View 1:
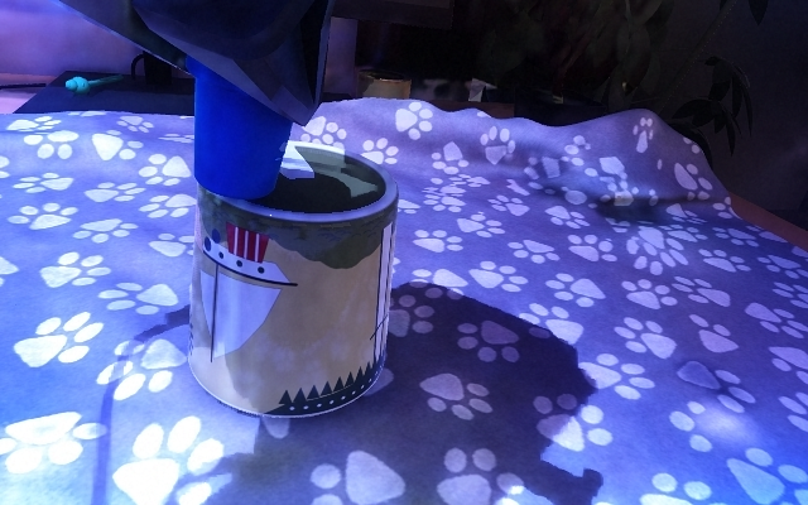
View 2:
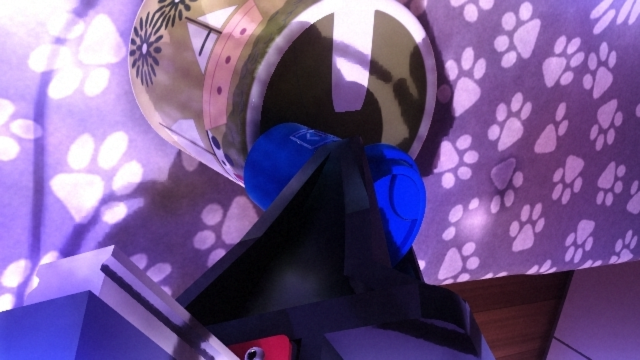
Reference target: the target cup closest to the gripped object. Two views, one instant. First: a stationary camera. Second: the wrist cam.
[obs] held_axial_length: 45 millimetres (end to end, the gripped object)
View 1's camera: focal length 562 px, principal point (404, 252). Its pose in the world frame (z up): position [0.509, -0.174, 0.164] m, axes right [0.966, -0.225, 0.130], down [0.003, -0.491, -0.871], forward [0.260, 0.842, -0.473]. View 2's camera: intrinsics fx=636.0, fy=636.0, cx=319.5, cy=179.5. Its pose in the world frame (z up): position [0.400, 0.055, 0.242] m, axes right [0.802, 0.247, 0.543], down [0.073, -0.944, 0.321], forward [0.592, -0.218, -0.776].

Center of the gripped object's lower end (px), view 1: (234, 182)
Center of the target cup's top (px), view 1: (301, 176)
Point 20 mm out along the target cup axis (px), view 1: (304, 126)
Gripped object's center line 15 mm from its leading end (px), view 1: (240, 142)
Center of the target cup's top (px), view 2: (349, 110)
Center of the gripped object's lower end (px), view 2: (278, 164)
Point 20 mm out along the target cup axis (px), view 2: (387, 126)
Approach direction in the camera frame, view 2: [-0.54, -0.32, 0.78]
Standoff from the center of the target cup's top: 5 mm
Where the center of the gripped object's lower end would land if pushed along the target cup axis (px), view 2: (271, 159)
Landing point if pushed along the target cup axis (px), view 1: (235, 194)
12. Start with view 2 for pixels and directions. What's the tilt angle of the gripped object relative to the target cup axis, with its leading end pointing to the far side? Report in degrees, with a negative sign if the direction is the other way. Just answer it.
-8
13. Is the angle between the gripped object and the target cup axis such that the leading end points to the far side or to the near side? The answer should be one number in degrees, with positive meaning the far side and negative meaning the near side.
-8
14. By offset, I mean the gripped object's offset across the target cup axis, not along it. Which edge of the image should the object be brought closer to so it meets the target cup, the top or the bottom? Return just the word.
top
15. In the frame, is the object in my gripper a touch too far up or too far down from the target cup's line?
down
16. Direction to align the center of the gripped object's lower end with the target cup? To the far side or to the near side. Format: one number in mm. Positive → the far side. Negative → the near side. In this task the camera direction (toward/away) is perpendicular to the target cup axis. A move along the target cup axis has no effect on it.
19
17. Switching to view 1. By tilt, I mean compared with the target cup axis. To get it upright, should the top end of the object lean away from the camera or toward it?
away
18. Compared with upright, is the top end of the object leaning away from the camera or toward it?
toward
